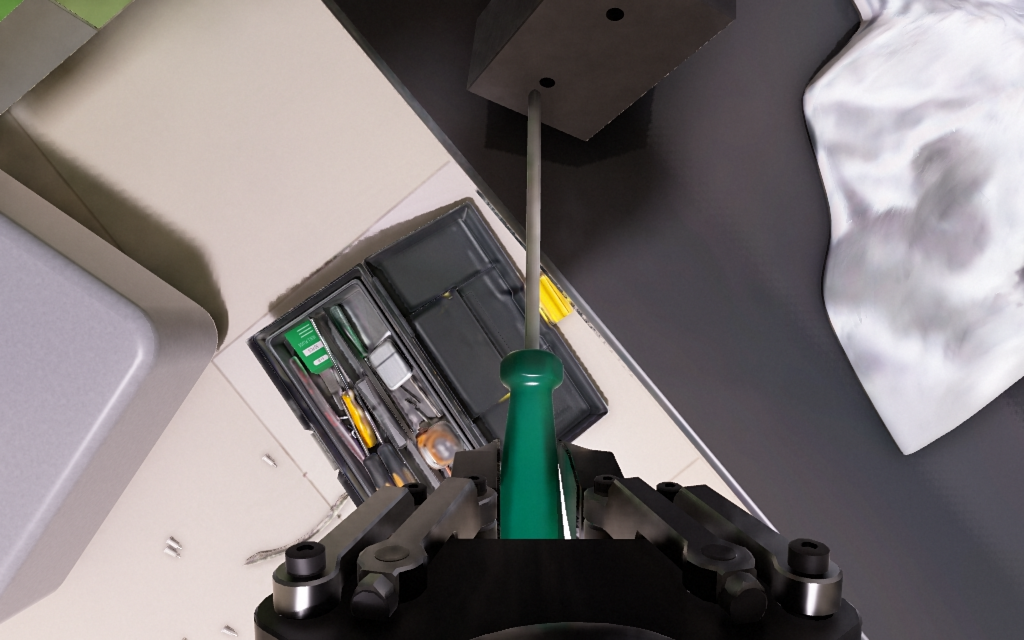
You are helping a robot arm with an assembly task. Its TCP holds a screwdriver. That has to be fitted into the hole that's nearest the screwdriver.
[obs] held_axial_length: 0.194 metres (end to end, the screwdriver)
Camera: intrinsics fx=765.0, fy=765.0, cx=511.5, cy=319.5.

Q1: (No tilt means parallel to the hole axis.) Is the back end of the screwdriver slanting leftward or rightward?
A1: It slants rightward.

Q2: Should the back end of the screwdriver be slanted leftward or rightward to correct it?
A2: It should be slanted leftward.

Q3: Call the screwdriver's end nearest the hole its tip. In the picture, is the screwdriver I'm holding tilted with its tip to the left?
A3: Yes

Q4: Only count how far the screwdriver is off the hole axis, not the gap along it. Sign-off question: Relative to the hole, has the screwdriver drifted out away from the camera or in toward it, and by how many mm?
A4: In toward the camera, 1.6 mm

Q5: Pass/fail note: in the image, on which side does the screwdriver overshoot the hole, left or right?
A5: Left

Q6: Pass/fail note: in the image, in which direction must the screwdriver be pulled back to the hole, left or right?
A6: Right

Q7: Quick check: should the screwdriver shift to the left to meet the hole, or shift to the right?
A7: It should shift to the right.
